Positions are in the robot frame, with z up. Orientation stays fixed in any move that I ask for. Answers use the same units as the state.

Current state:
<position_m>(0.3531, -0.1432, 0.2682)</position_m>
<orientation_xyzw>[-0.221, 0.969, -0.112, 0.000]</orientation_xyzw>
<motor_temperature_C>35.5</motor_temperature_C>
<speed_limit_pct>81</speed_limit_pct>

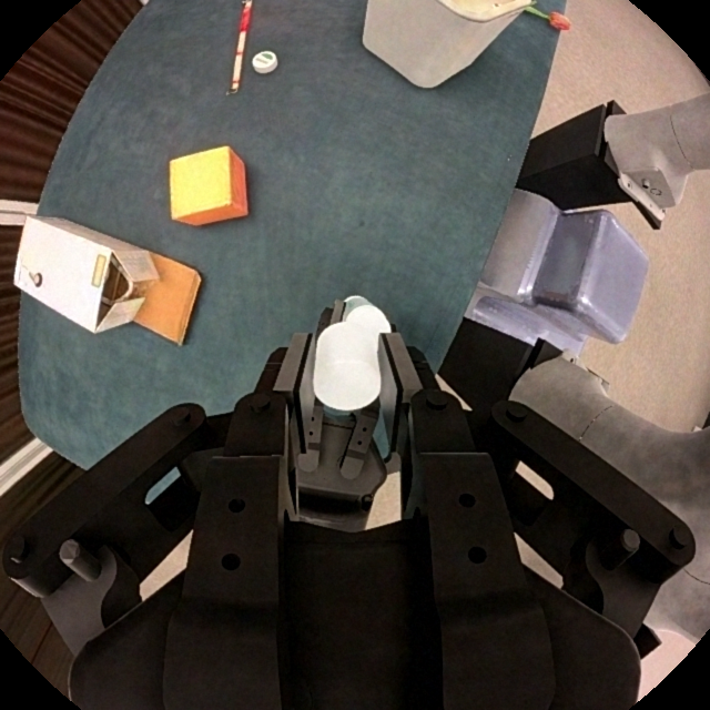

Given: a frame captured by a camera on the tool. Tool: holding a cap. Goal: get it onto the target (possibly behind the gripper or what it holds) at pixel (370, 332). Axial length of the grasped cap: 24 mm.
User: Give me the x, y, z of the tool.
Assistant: (0.3531, -0.1432, 0.2682)
